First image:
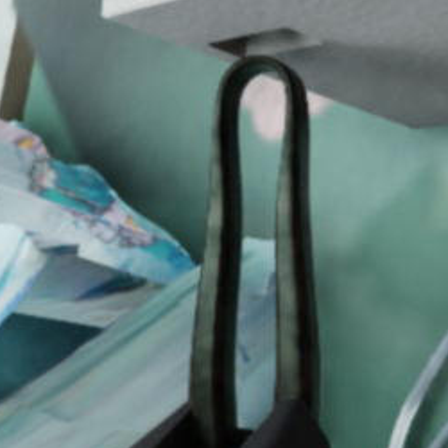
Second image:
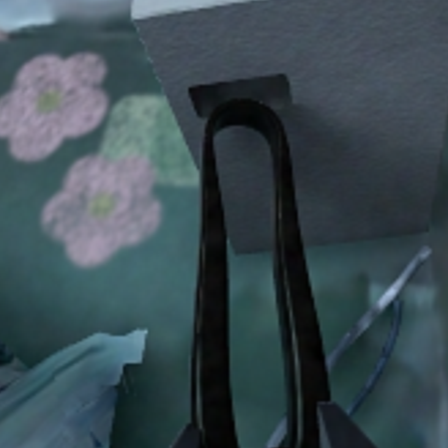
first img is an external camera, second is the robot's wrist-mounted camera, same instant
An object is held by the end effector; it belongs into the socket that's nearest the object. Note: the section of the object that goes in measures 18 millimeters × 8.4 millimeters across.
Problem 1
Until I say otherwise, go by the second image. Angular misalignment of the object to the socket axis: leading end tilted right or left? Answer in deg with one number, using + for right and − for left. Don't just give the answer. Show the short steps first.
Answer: Leading end at (240, 108)
50 mm back along its center line: (256, 343)
If it were straight, that would be at (252, 340)
The difference has a component of 3.6 px right
At about 5.72 px/mm, that's 3.6 / 5.72 = 0.6 mm
Its back end leans asin(0.6 / 50) = 1° that way, so its leading end points left
Answer: -1
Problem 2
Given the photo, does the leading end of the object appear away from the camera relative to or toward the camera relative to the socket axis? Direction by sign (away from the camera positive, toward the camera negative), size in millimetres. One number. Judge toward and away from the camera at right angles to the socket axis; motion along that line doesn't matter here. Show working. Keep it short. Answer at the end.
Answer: The second image: leading end at (240, 108), socket at (241, 97)
The first image: leading end at (262, 58), socket at (264, 43)
Let g be the gap along the axis, d the offset away from the second image's camera, and s the offset to the right in the second image
s ≈ -0.2 mm
In the second image it looks 2.5 mm out along the axis: 0.79 g + 0.62 d = 2.5
In the first image it looks -0.1 mm across the axis (right is positive): 0.56 d + 0.83 s = -0.1
Solving: g = 3.1 mm, d = 0.1 mm
Answer: 0.1
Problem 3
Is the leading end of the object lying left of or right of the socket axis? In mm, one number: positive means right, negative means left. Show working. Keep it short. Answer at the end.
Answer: Leading end at (240, 108), socket at (241, 97)
Gap along the axis ≈ 3.0 mm
Pushed straight in, it lands at (240, 97)
Its miss has a component of 0.8 px left
Scale that way ≈ 4.7 px/mm
Offset = 0.8 / 4.7 = 0.2 mm
Answer: -0.2
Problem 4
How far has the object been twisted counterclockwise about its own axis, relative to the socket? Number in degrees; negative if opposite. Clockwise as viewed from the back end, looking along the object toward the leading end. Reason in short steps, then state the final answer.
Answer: Across its leading end, its midline runs from (218, 107) to (263, 109)
Matched to the socket, that would run from (218, 111) to (263, 105)
So it's rolled about 18° clockwise
Answer: -18
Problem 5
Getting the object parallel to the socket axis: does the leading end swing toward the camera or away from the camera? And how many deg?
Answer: Away, 3°
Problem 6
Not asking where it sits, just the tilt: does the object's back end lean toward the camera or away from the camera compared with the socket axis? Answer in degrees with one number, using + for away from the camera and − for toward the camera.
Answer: 3
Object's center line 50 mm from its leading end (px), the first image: (256, 321)
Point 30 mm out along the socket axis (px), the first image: (255, 195)
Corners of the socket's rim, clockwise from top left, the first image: (204, 44), (286, 26), (325, 43), (243, 58)
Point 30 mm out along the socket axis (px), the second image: (247, 222)
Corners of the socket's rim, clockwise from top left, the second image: (186, 87), (287, 72), (293, 106), (198, 119)
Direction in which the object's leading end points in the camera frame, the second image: [-0.06, -0.87, 0.48]
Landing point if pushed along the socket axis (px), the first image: (263, 44)
